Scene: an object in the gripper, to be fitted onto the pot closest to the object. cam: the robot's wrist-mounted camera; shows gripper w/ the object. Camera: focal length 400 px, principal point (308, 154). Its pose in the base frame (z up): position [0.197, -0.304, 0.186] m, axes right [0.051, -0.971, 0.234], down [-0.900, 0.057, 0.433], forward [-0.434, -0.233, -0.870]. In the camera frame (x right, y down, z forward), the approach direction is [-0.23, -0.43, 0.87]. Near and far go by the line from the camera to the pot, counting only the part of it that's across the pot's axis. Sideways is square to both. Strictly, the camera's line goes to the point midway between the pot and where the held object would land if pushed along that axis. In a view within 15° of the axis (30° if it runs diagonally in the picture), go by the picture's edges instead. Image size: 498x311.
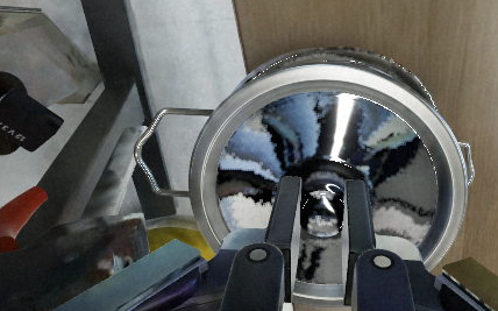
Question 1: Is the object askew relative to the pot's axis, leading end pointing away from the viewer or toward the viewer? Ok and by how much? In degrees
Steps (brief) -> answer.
Leading end at (324, 198)
10 mm back along its center line: (322, 212)
If it were straight, that would be at (332, 213)
The difference has a component of 4.1 px toward the viewer
At about 2.34 px/mm, that's 4.1 / 2.34 = 1.8 mm
Its rear end leans asin(1.8 / 10) = 10° that way, so its leading end points away from the viewer
=> Away, 10°
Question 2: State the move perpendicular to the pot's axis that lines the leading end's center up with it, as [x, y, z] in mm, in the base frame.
[1.0, -6.3, 0.0]
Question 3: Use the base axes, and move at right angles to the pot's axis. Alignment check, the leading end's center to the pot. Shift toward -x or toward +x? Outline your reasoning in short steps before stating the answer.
Move to the right ≈ 6.0 mm, along [0.48, -0.88, 0.00]
Move away from the viewer ≈ 2.2 mm, along [-0.88, -0.48, 0.00]
x: 6.0 × 0.48 + 2.2 × -0.88 = 0.9 mm
=> +x
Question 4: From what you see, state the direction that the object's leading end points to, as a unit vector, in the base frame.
[-0.02, -0.32, -0.95]
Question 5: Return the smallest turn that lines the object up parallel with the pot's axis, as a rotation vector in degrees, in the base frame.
[19, -1, 0]
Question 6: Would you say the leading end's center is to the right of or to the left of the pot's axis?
Left
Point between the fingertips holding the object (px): (323, 204)
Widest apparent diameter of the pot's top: 254 px
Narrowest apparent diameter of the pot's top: 214 px
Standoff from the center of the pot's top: 15.1 mm
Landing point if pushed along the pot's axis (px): (314, 177)
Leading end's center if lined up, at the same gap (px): (341, 194)
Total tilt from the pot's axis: 19°
